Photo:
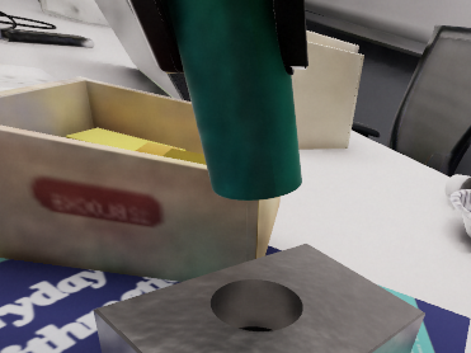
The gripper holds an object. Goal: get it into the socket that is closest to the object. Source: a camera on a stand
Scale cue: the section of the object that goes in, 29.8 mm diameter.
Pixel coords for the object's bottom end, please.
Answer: [258, 185]
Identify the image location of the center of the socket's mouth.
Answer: [258, 303]
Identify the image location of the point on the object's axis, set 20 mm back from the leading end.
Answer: [247, 122]
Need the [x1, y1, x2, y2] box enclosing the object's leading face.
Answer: [212, 171, 302, 201]
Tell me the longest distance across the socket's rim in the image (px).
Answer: 92 px
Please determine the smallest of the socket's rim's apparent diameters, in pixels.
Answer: 52 px
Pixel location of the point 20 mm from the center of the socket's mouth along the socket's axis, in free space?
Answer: [262, 254]
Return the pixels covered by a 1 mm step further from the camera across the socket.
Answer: 1.6
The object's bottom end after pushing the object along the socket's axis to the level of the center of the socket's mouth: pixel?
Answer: [252, 277]
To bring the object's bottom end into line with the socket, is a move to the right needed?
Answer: yes
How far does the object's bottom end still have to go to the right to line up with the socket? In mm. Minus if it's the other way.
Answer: 3
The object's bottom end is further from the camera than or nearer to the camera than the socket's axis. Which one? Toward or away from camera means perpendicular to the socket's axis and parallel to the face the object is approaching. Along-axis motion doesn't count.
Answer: further
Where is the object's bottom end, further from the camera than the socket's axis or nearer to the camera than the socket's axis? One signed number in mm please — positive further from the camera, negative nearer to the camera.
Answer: 17
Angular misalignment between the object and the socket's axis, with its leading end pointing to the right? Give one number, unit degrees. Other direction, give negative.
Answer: 13
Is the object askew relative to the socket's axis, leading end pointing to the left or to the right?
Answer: right
